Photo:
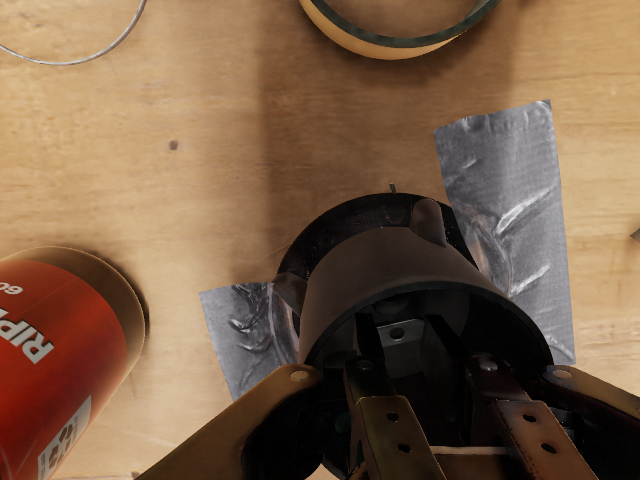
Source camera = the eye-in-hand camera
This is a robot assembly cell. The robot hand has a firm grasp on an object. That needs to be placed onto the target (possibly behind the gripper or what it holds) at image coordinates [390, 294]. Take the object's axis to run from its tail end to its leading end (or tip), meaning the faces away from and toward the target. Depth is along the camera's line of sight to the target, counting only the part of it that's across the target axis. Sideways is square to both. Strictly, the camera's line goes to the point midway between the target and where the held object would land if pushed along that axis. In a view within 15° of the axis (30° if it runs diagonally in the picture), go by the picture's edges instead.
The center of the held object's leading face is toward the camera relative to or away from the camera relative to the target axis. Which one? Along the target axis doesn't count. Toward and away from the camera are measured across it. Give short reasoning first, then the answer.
Leading end at [395, 329], target at [390, 294]
Gap along the axis ≈ 21.0 mm
Pushed straight on, it lands at [386, 307]
Its miss has a component of 10.9 px away from the camera
Scale that way ≈ 2.09 px/mm
Offset = 10.9 / 2.09 = 5.2 mm
=> Away
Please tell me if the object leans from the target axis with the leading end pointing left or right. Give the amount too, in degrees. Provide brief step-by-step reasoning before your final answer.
Leading end at [395, 329]
10 mm back along its center line: [400, 344]
If it were straight, that would be at [400, 342]
The difference has a component of 1.5 px left
At about 2.7 px/mm, that's 1.5 / 2.7 = 0.6 mm
Its tail end leans asin(0.6 / 10) = 3° that way, so its leading end points right
=> 3° right
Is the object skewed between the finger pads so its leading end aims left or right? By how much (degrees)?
Can't tell exactly from this view: probably between 7° left and 24° right. A closer look or another angle would help.
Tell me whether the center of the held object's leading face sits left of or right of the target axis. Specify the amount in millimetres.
3.7 mm left
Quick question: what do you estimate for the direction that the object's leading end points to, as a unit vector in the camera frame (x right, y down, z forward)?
[0.00, -0.36, 0.93]
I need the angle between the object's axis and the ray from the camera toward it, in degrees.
35
